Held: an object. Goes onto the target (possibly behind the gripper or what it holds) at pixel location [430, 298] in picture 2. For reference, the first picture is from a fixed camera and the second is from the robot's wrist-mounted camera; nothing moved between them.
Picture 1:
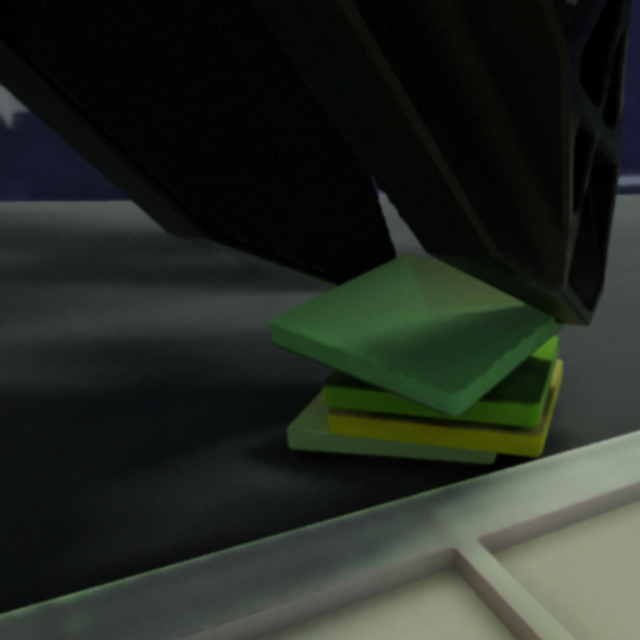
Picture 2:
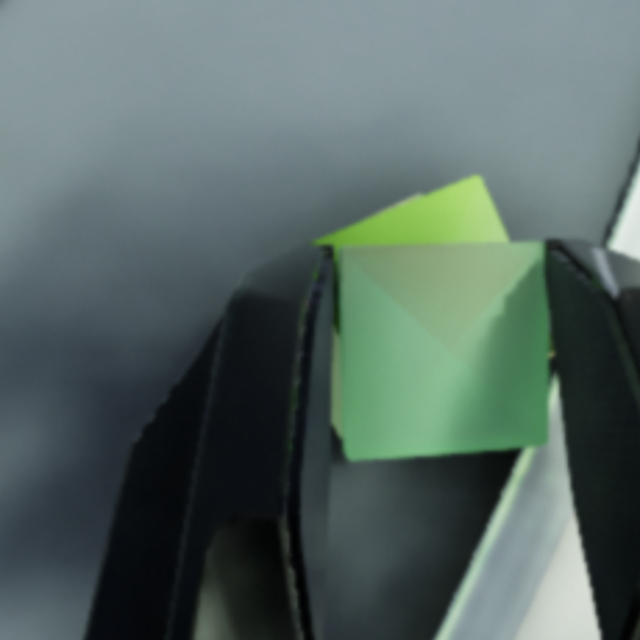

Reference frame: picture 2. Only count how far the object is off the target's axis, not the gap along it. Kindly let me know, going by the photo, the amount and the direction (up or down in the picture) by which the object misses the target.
Down, 7 mm

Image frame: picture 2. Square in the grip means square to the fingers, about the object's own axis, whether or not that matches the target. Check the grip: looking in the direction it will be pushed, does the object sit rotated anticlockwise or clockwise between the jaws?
It sits rotated anticlockwise between the jaws.

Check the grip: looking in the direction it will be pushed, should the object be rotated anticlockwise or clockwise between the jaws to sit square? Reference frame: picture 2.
It should be rotated clockwise between the jaws.

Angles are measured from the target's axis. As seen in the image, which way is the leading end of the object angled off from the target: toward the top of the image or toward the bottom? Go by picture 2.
top

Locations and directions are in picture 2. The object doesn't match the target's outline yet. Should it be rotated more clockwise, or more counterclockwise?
It should be rotated more counterclockwise.

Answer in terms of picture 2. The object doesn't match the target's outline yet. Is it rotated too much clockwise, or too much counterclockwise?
It's rotated too much clockwise.

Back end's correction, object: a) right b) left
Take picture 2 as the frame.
b

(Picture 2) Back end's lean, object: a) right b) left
a

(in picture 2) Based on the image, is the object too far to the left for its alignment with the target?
No

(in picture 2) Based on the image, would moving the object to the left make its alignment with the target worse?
No
